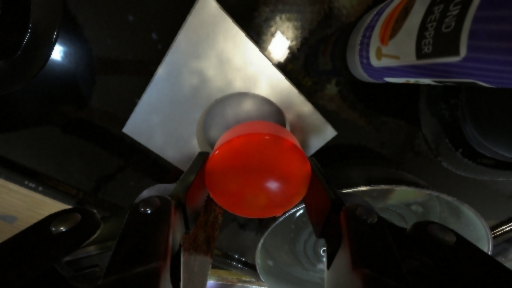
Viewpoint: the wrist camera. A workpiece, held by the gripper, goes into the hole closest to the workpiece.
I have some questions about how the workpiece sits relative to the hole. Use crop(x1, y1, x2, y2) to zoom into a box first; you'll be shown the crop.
crop(130, 50, 310, 230)
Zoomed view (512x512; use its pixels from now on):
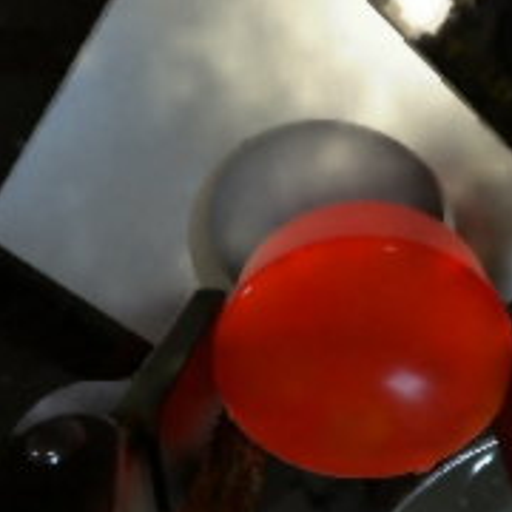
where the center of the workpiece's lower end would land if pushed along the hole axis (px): (361,312)
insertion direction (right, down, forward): [0.01, -0.42, 0.91]
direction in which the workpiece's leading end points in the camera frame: [0.00, -0.43, 0.90]
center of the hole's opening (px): (322,253)
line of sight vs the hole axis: 23.5°
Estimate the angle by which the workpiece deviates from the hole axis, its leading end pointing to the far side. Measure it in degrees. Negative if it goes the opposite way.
-0.5
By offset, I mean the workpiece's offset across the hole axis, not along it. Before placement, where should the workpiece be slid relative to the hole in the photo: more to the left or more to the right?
It should be slid more to the left.
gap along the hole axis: 1 mm
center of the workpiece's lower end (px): (361,314)
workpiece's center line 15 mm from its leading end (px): (362,353)
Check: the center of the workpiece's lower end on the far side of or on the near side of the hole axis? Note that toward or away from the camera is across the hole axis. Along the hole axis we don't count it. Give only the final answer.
far side
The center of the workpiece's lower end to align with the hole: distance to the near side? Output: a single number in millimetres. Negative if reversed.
14
